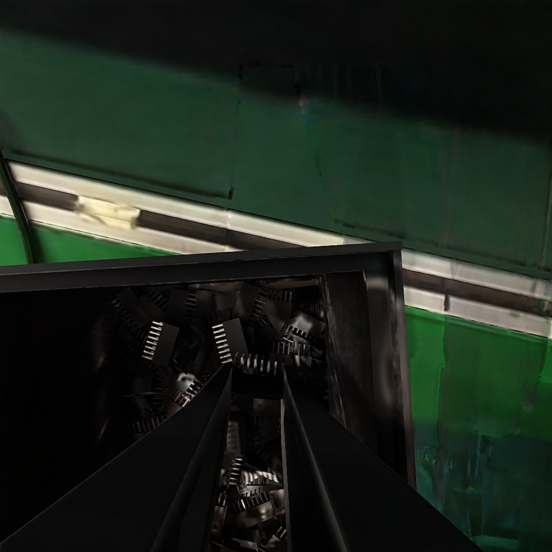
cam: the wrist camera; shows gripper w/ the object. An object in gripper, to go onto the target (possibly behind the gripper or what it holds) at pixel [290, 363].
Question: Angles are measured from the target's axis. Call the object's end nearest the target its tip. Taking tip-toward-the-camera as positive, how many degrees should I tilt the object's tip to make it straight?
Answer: -11 degrees

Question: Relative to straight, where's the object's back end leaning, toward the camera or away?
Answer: It's leaning away from the camera.

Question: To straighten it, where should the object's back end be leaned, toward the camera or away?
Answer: It should be leaned toward the camera.

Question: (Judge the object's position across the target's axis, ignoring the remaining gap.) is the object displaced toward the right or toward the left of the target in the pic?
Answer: toward the left

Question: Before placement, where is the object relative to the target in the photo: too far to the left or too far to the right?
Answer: It's too far to the left.

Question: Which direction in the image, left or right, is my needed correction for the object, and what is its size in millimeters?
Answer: Right, 13.3 mm

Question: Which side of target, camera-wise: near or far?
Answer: Near.
